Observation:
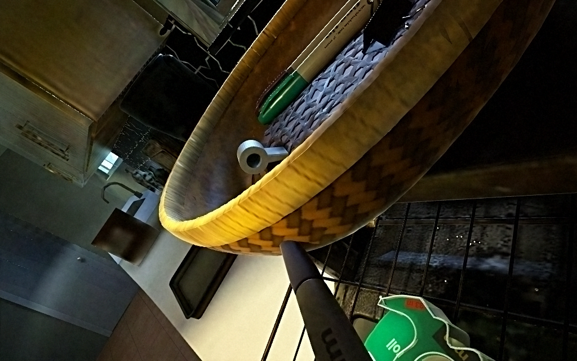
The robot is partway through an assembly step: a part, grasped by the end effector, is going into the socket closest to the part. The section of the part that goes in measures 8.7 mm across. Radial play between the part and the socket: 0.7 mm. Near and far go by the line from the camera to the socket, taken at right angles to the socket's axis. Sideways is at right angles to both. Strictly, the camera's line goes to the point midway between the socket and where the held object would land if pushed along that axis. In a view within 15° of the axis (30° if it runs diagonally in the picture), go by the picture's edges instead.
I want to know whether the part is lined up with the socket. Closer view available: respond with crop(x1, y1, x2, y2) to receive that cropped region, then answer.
crop(170, 120, 370, 320)
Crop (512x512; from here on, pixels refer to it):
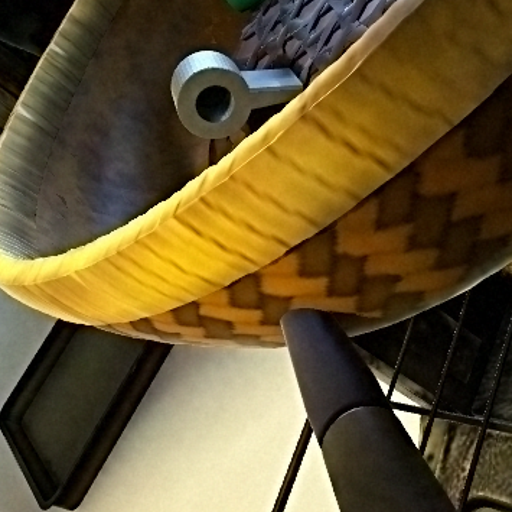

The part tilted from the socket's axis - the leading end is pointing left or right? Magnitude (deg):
Left, 1 degree

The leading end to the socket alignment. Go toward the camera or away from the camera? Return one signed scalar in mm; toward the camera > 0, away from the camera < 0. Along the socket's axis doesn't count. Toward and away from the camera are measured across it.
-4.0

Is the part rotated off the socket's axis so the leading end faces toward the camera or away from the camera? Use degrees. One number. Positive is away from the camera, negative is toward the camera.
-2

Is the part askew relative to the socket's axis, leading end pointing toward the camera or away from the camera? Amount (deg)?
Toward, 2 degrees

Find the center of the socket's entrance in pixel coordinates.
[215, 104]

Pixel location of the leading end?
[303, 315]

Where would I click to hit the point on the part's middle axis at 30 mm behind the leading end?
[375, 468]

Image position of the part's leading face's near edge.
[295, 295]

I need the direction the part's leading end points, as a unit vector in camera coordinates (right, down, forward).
[-0.26, -0.39, 0.88]

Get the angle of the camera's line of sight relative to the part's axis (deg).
37 degrees

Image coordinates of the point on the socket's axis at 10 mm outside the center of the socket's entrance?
[220, 116]

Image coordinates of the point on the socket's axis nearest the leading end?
[316, 334]

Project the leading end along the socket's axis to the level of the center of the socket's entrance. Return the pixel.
[207, 91]

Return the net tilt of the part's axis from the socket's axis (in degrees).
2 degrees
